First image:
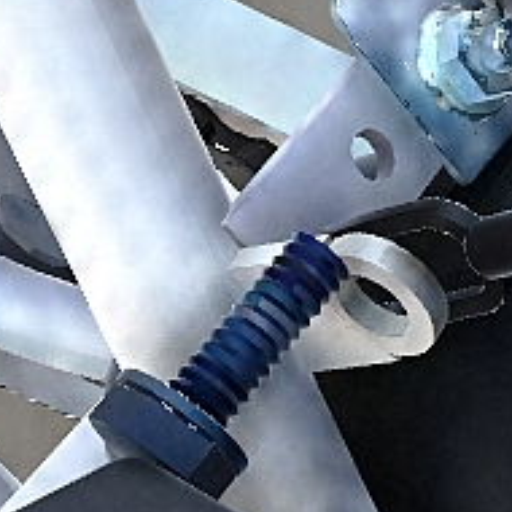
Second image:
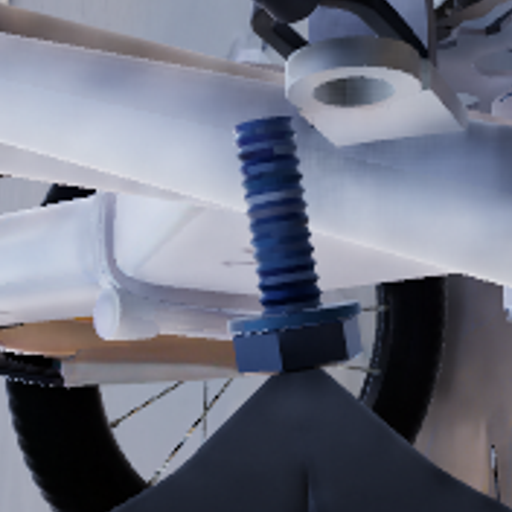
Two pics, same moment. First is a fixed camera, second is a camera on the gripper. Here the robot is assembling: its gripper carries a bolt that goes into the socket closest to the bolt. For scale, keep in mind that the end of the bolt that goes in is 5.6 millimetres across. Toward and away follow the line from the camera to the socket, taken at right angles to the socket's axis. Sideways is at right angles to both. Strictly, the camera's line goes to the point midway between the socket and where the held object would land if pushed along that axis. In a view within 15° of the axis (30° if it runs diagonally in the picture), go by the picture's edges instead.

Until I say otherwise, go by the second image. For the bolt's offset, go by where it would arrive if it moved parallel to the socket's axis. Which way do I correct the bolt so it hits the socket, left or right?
right

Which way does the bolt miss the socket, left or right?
left

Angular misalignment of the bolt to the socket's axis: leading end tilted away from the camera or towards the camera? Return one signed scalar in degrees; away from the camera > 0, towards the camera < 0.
-11

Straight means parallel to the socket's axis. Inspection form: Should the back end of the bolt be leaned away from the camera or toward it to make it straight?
The back end should be leaned 11° toward the camera.

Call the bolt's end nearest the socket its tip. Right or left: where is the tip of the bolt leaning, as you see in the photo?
left

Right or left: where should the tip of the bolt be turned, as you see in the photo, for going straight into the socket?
right
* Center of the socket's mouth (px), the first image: [372, 307]
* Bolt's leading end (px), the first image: [321, 256]
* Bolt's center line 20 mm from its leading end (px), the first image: [162, 447]
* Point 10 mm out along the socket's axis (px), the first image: [311, 389]
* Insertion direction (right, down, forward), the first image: [0.44, -0.70, 0.56]
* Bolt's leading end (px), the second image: [262, 123]
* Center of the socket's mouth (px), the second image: [353, 92]
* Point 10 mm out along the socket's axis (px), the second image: [354, 200]
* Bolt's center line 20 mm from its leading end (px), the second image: [298, 344]
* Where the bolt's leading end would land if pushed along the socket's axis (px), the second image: [263, 96]
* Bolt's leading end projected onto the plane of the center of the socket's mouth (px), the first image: [337, 234]
